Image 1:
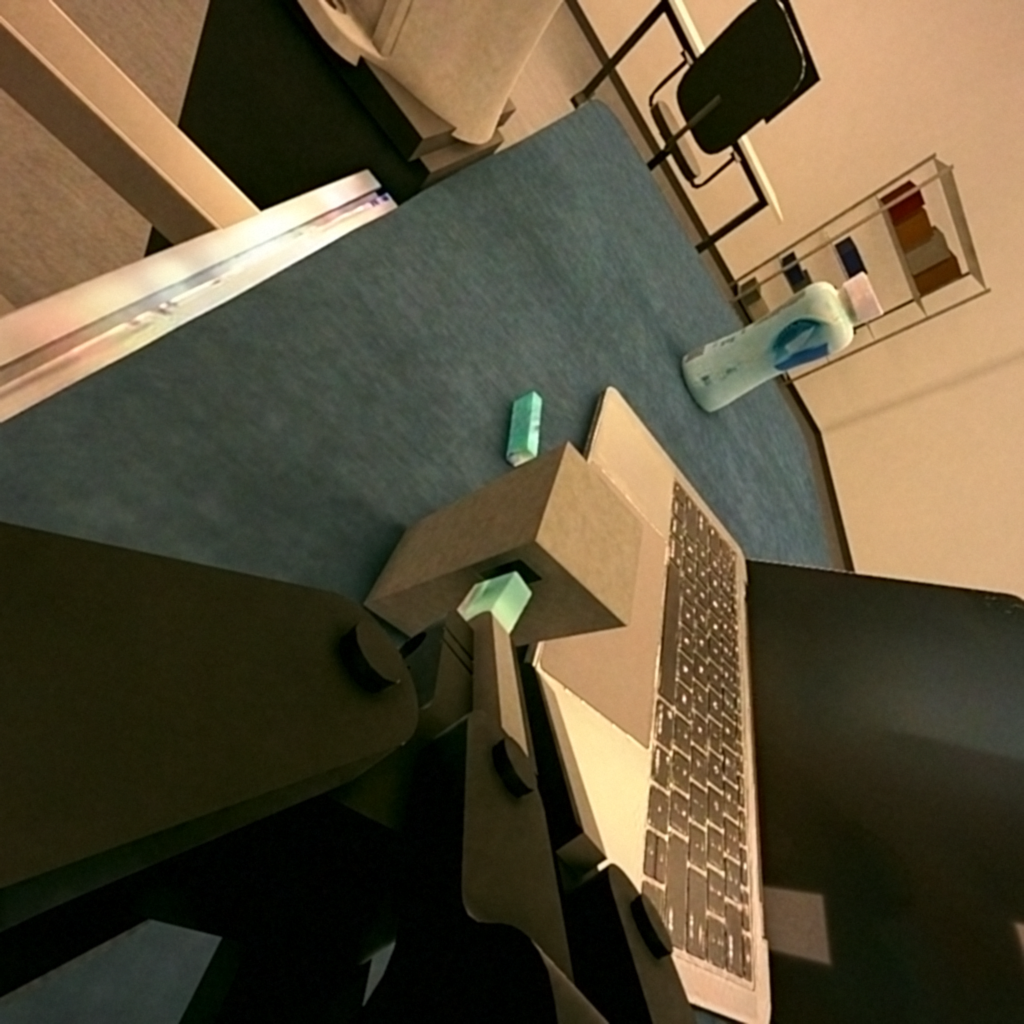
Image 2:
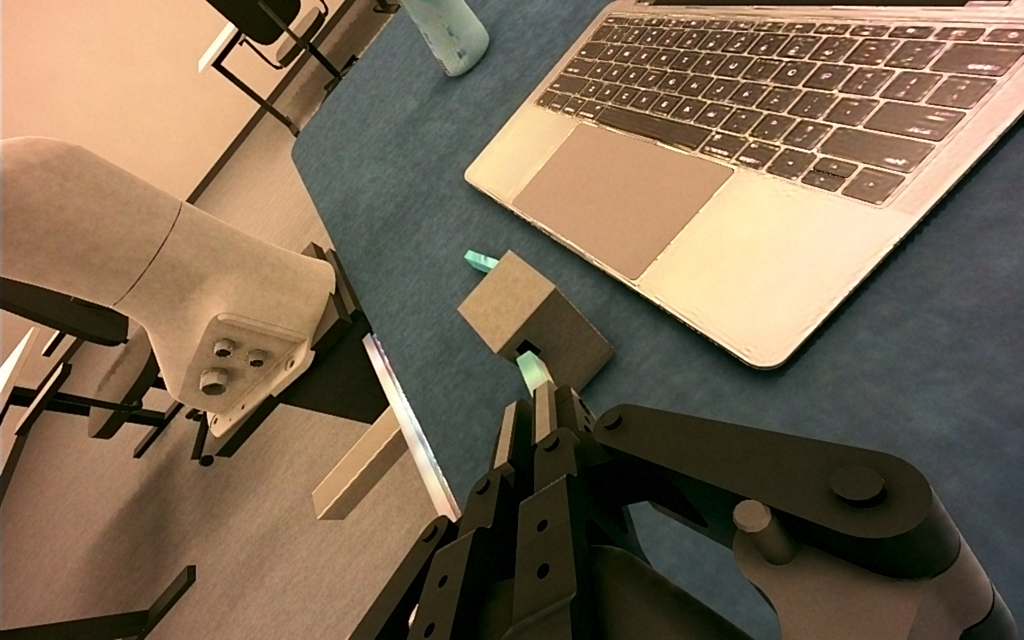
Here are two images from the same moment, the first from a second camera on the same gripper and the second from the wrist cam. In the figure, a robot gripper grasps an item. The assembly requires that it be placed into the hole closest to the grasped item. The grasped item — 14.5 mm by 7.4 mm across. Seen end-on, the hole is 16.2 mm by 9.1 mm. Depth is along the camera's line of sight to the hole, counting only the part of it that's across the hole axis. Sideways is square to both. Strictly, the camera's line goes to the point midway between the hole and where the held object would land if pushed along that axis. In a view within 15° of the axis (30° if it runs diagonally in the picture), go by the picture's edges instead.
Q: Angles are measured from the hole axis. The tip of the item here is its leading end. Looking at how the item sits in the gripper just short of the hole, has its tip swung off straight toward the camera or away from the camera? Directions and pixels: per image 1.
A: Its tip has swung 12° away from the camera.
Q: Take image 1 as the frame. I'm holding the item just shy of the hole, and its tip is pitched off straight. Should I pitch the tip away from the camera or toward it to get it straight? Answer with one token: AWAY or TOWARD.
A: TOWARD
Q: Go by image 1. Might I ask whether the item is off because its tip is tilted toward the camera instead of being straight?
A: No
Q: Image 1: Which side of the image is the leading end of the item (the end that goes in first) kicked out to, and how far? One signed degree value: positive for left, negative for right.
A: -10°
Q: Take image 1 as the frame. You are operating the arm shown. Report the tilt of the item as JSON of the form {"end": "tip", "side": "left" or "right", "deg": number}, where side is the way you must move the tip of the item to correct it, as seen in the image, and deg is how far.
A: {"end": "tip", "side": "left", "deg": 10}
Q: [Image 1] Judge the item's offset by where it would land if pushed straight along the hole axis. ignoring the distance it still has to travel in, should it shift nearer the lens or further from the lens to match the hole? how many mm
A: further from the lens, 1.9 mm
